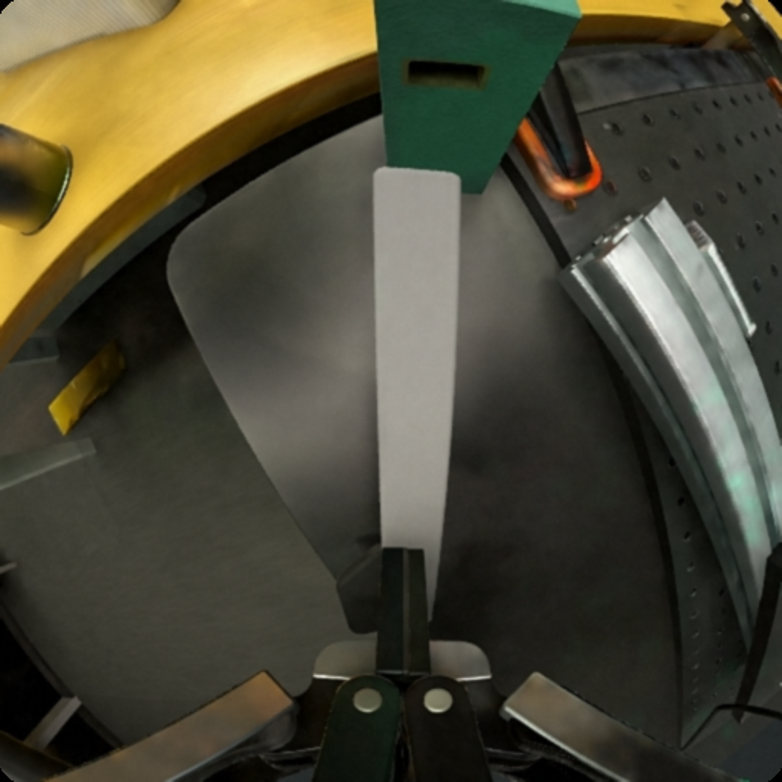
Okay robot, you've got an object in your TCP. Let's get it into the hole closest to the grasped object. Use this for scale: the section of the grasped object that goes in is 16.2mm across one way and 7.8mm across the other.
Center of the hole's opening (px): [445, 74]
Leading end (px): [415, 170]
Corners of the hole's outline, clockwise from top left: [408, 60], [485, 66], [479, 88], [408, 83]
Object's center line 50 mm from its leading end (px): [413, 411]
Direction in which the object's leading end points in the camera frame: [0.00, -0.93, -0.37]
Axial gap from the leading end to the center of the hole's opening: 3.20 cm
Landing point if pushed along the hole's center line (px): [415, 55]

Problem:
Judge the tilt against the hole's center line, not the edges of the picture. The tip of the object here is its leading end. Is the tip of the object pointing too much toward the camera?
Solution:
Yes

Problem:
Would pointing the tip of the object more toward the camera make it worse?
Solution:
Yes

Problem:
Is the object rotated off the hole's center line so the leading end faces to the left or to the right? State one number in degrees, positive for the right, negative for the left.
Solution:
+0.4

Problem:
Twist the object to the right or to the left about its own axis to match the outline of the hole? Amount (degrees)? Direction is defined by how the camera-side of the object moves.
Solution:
Right, 2.3°

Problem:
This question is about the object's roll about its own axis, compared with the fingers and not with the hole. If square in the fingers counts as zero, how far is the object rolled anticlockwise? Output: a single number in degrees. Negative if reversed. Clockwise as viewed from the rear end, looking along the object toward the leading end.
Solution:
+2.6

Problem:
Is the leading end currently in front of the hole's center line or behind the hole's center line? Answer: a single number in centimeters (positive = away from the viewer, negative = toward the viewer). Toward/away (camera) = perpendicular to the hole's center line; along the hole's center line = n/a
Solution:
-0.73

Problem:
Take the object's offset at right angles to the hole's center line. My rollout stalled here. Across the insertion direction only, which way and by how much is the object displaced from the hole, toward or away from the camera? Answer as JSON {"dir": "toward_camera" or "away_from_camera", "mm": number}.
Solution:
{"dir": "toward_camera", "mm": 7.3}

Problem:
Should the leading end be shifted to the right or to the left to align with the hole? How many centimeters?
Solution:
Right, 0.67 cm

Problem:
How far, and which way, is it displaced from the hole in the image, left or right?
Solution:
6.7 mm left
